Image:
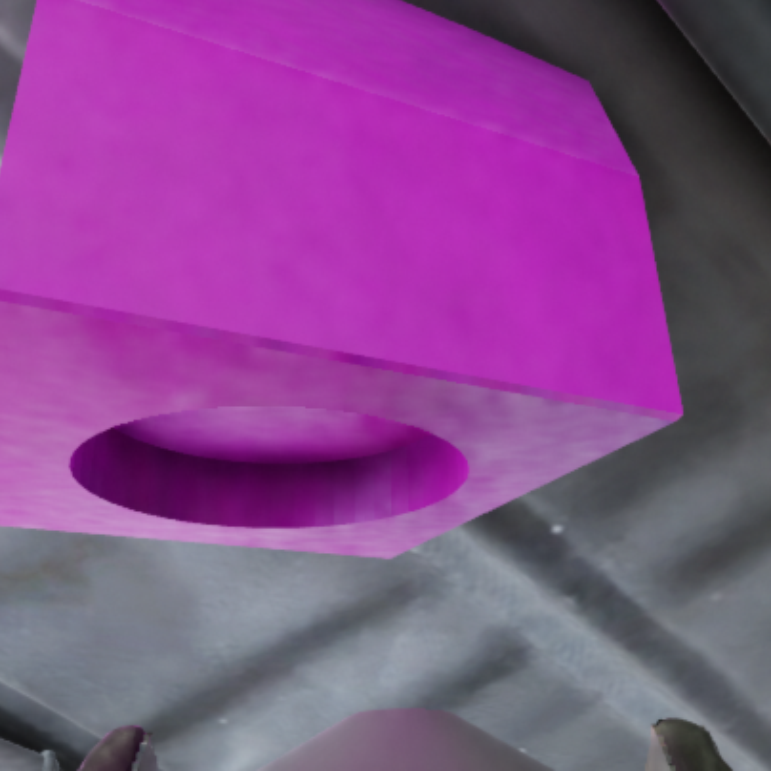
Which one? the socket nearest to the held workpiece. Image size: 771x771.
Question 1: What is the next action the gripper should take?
Swing the held workpiece's tail end 3.9 degrees away from the camera, pivoting on its leading end. Shift the held workpiece 13.9 mm left and 1.6 mm toward the camera. Then guide it straight in.
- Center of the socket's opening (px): [274, 478]
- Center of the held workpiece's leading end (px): [402, 716]
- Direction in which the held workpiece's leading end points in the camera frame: [-0.01, -0.85, 0.52]
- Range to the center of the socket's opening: 10.4 cm
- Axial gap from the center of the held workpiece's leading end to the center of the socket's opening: 24.7 mm
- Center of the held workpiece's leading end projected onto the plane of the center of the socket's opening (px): [396, 482]
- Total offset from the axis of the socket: 13.9 mm
